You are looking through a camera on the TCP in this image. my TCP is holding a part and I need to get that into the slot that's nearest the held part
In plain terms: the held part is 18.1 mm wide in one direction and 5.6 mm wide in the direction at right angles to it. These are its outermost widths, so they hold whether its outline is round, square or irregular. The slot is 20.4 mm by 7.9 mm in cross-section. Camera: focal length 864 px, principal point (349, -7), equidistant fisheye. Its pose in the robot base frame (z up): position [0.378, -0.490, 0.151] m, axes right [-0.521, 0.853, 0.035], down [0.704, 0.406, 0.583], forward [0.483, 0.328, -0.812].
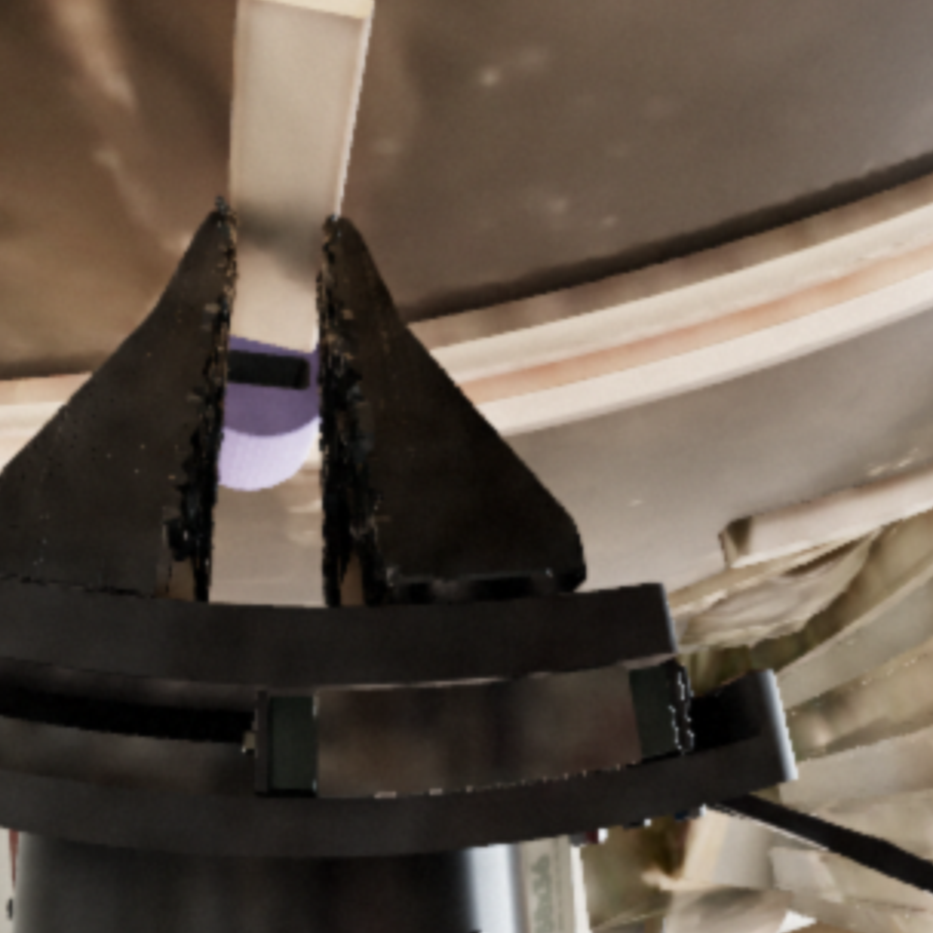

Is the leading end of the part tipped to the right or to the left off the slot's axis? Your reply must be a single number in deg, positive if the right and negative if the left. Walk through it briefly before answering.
Leading end at (272, 332)
50 mm back along its center line: (289, 156)
If it were straight, that would be at (316, 164)
The difference has a component of 28.6 px to the left
At about 6.43 px/mm, that's 28.6 / 6.43 = 4.4 mm
Its back end leans asin(4.4 / 50) = 5° that way, so its leading end points to the right
Final answer: 5
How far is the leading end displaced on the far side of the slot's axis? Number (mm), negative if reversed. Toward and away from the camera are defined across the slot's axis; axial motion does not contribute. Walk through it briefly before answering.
Leading end at (272, 332), slot at (260, 369)
Gap along the axis ≈ 20.5 mm
Pushed straight in, it lands at (259, 380)
Its miss has a component of 10.9 px nearer to the camera
Scale that way ≈ 3.9 px/mm
Offset = 10.9 / 3.9 = 2.8 mm
Final answer: -2.8
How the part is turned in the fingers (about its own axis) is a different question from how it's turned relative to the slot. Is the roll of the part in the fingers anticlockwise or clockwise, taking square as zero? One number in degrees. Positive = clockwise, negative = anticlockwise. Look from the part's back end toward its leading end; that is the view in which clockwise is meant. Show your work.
Across its leading end, its midline runs from (227, 321) to (317, 342)
Square in the fingers, that would run from (226, 329) to (317, 334)
So it's rolled about 12° clockwise
Final answer: 12
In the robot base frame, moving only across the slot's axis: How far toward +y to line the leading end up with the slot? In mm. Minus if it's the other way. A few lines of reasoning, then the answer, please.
Move to the right ≈ -0.4 mm, along [-0.33, 0.92, 0.19]
Move further from the camera ≈ 2.8 mm, along [-0.06, 0.18, -0.98]
y: -0.4 × 0.92 + 2.8 × 0.18 = 0.1 mm
Final answer: 0.1
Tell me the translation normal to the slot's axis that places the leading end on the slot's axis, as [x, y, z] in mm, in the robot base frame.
[0.0, 0.1, -2.8]
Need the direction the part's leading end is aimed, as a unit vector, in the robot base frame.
[0.91, 0.42, 0.02]
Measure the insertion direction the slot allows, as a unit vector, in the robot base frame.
[0.94, 0.34, 0.00]
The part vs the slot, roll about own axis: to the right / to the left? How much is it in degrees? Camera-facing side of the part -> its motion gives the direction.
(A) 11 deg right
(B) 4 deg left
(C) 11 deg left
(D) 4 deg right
C
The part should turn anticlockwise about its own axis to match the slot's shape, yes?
Yes
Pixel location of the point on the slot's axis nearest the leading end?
(272, 320)
